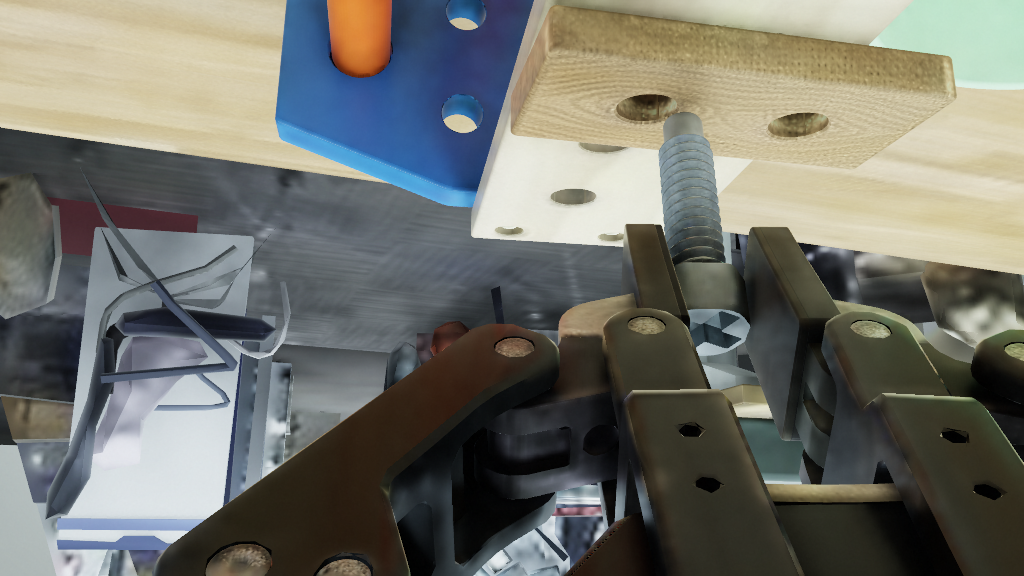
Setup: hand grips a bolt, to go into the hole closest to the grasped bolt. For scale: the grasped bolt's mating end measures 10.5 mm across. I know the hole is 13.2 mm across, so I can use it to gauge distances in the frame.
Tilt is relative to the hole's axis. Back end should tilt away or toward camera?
away
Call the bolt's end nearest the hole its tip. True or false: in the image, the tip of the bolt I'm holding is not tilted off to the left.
False
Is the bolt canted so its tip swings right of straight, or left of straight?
Left
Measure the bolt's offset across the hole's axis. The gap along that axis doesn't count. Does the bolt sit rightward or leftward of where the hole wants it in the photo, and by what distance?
Rightward, 8 mm
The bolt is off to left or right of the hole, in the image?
Right
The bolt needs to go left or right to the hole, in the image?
Left
